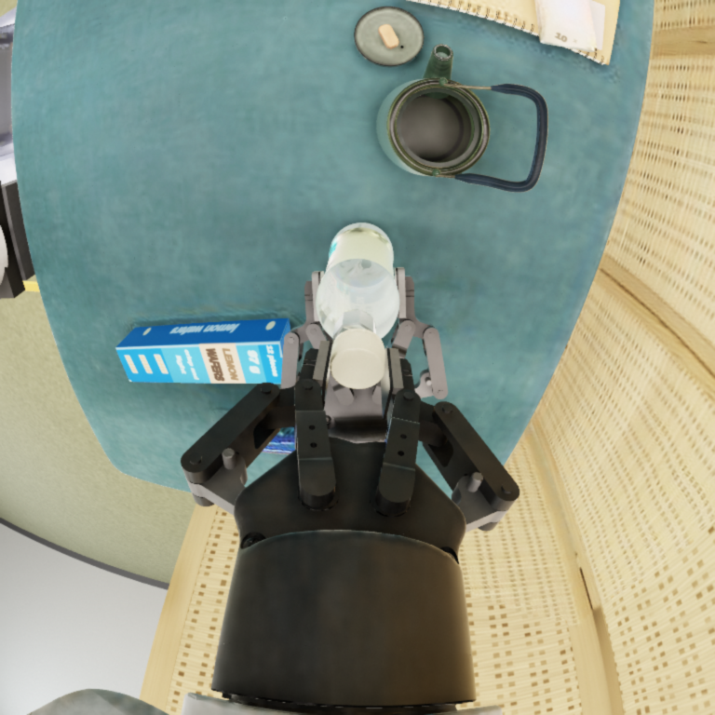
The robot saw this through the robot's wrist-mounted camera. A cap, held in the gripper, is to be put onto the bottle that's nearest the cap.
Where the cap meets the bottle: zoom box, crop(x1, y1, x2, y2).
crop(320, 300, 420, 400)
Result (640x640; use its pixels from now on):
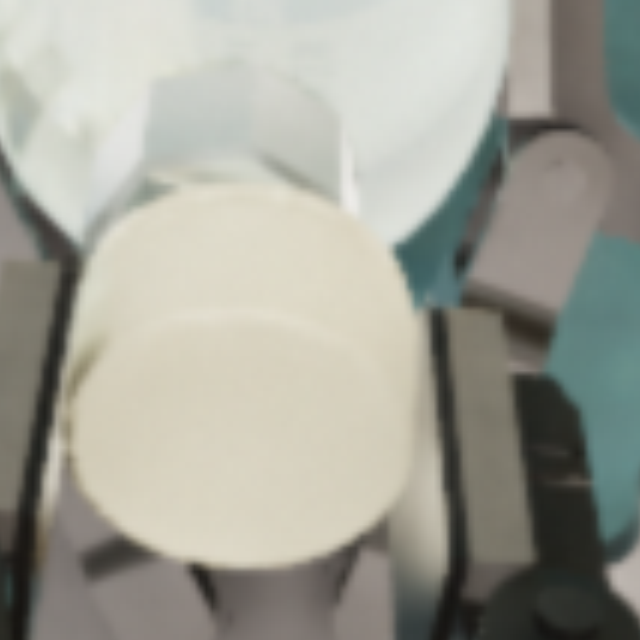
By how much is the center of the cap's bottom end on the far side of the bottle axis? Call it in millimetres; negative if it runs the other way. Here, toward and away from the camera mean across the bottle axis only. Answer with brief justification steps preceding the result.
Leading end at (245, 311), bottle at (220, 262)
Gap along the axis ≈ 2.6 mm
Pushed straight on, it lands at (246, 296)
Its miss has a component of 31.9 px away from the camera
Scale that way ≈ 9.14 px/mm
Offset = 31.9 / 9.14 = 3.5 mm
Final answer: +3.5
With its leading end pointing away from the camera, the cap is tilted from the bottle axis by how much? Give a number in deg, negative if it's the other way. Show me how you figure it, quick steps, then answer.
If it were straight, the cap would be seen about 34° from end-on
It's seen about 39° from end-on
Its rear end leans 39 - 34 = 5° away from the camera, so its leading end points towards the camera
Final answer: -5
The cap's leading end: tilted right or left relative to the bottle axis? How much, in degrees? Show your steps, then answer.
Leading end at (245, 311)
10 mm back along its center line: (240, 383)
If it were straight, that would be at (241, 375)
The difference has a component of 0.4 px left
At about 11.48 px/mm, that's 0.4 / 11.48 = 0.0 mm
Its rear end leans asin(0.0 / 10) = 0° that way
Final answer: 0°
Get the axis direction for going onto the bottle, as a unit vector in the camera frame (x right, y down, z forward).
[0.03, -0.57, 0.82]
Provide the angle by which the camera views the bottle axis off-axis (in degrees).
33
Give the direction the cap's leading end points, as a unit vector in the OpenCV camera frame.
[0.04, -0.65, 0.76]
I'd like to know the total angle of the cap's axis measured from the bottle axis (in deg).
5
